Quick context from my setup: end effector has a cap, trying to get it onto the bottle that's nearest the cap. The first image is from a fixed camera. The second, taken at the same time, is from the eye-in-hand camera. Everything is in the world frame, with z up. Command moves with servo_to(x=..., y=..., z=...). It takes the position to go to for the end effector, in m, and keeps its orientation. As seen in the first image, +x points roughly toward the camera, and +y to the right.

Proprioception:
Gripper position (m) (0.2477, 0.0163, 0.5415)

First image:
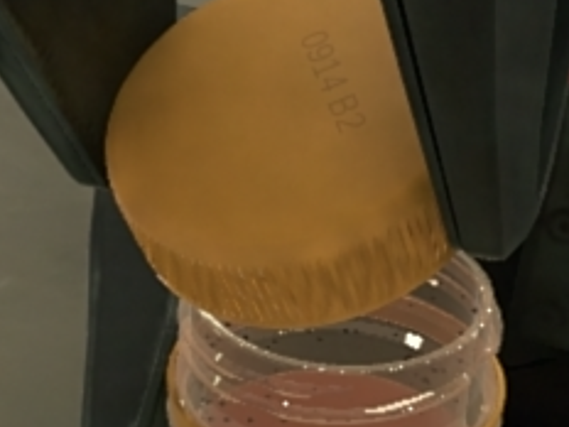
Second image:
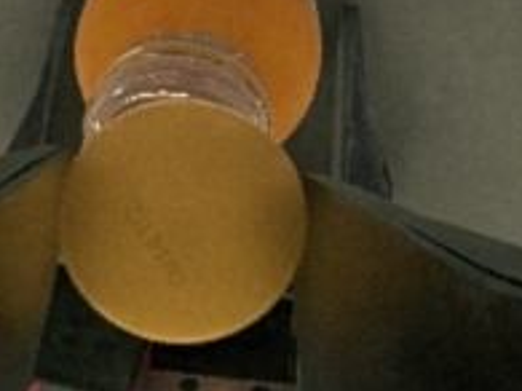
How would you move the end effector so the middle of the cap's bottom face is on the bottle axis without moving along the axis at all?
servo_to(x=0.2487, y=0.0200, z=0.5415)
